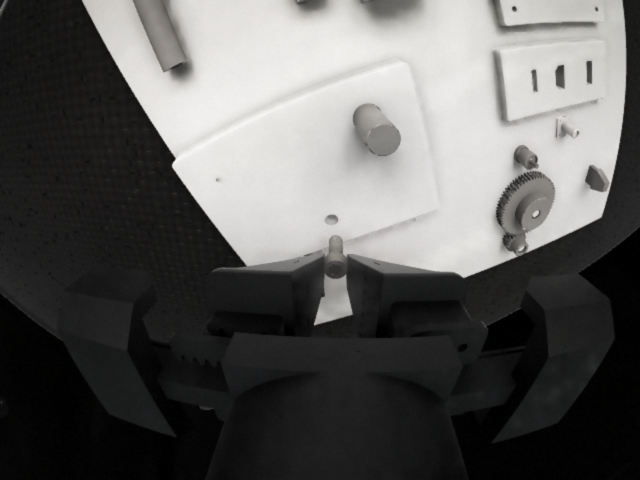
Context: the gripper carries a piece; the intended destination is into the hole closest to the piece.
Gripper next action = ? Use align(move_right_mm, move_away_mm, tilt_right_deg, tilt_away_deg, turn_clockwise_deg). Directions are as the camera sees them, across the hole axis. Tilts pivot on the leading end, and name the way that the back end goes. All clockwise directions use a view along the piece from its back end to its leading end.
align(-0.7, 1.8, 5, 8, 0)
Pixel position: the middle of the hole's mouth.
(331, 220)
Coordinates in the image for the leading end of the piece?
(335, 240)
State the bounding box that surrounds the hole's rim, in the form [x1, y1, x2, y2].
[324, 214, 338, 225]
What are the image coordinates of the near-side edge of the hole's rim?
(330, 214)
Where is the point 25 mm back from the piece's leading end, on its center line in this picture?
(335, 266)
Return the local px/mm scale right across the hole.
1.5
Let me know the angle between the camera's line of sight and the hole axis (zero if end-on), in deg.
37°
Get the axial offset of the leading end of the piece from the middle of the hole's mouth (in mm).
23.3 mm
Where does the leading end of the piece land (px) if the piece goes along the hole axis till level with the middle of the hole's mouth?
(332, 217)
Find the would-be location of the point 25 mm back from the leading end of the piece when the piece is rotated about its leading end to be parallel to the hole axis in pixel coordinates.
(340, 270)
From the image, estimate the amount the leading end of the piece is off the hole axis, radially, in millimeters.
1.9 mm
